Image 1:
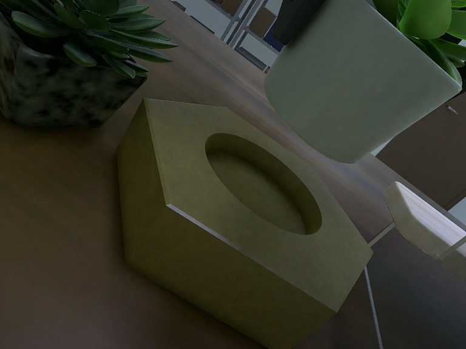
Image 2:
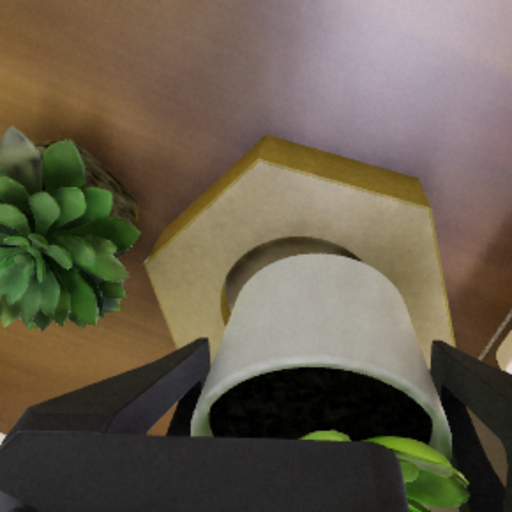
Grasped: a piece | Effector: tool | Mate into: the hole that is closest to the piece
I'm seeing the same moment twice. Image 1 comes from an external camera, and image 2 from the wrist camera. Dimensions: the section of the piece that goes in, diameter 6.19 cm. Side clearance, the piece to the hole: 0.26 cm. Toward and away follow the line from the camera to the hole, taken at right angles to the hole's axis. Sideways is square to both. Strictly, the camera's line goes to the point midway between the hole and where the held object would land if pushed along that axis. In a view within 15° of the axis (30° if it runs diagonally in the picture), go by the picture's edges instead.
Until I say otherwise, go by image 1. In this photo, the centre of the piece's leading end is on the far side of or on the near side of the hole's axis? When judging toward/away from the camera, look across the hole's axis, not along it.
far side

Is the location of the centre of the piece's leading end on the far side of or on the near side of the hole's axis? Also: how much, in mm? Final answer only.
far side, 18.9 mm

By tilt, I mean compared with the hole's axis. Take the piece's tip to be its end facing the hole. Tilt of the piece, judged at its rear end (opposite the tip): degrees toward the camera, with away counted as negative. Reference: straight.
6°

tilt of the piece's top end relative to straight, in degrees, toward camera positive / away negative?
+6°

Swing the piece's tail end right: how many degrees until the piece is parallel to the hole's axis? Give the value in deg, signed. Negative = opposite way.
-4

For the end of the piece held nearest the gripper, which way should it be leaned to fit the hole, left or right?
left
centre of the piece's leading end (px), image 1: (309,119)
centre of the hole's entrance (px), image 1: (265,178)
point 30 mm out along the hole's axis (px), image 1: (306,130)
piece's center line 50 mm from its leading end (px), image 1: (394,31)
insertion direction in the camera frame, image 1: [-0.55, 0.71, 0.44]
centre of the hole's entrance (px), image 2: (300,309)
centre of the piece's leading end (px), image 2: (319,319)
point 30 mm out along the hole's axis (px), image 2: (297,357)
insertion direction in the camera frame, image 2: [0.09, -0.37, 0.92]
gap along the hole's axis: 30.8 mm
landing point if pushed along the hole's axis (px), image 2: (320,273)
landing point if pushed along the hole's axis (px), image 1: (271,165)
